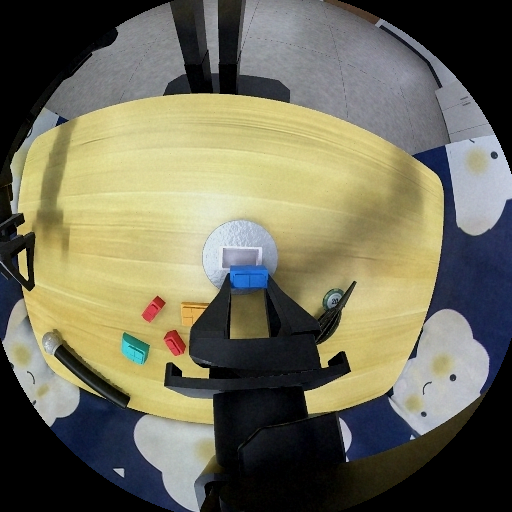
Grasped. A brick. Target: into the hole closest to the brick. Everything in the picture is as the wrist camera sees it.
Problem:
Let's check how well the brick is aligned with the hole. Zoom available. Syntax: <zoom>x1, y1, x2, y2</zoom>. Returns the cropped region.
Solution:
<zoom>200, 230, 300, 330</zoom>
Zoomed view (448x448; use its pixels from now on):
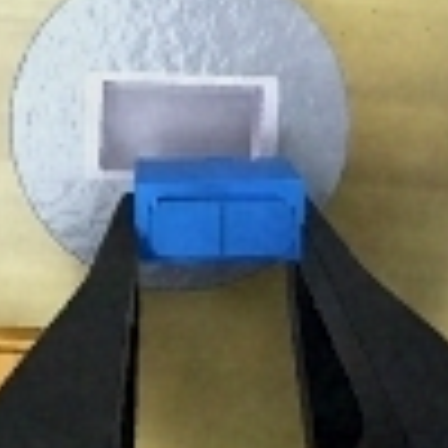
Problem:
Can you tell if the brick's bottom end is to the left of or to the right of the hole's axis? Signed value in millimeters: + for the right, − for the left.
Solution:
5.5
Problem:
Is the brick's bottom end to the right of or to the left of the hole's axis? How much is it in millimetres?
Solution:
Right, 5.5 mm
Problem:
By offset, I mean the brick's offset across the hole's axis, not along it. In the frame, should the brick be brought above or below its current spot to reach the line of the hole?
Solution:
Above
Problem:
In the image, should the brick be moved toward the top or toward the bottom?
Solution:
Top
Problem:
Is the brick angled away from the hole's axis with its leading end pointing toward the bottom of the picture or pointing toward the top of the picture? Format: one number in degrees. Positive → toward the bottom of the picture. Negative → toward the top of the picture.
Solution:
-1
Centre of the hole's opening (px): [181, 128]
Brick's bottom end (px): [212, 195]
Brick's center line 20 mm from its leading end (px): [221, 223]
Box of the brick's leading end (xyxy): [135, 158, 289, 232]
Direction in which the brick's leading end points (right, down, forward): [-0.12, -0.17, 0.98]
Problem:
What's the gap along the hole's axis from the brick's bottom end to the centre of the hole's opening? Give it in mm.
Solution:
Unclear when looking along the axis: probably 13 to 33 mm. A look from the side would settle it.
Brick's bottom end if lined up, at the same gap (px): [185, 145]
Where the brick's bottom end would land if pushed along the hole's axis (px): [205, 173]
